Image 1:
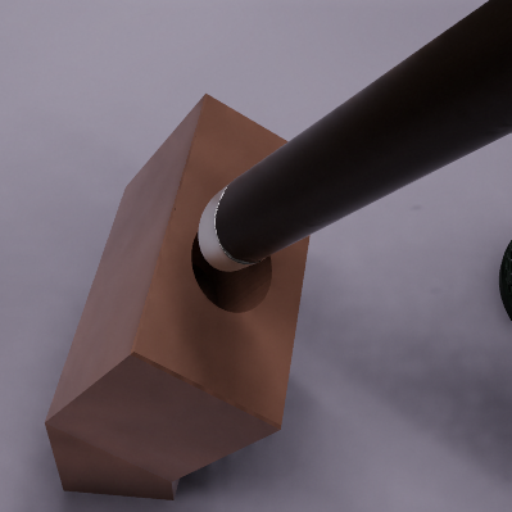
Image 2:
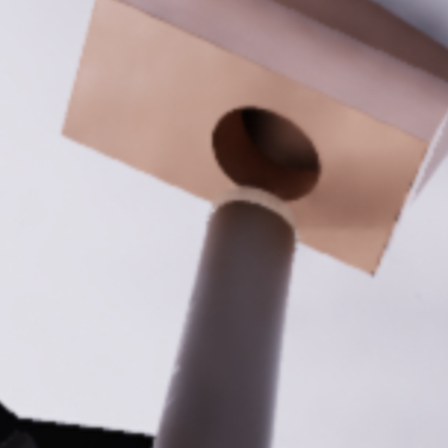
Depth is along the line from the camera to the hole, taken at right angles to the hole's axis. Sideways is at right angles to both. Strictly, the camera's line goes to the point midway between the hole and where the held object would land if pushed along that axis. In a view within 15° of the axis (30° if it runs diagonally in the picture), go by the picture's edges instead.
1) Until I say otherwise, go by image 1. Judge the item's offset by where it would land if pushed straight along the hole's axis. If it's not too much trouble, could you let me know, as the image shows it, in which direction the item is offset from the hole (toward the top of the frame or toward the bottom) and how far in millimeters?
Toward the top of the frame, 5.5 mm
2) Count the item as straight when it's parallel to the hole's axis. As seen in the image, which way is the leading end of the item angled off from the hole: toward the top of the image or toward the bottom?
top
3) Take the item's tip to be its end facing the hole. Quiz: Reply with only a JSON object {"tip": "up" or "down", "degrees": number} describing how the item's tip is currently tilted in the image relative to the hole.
{"tip": "up", "degrees": 6}
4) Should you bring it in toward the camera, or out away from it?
Out away from it
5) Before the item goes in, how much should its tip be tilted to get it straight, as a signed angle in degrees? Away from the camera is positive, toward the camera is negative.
-11°
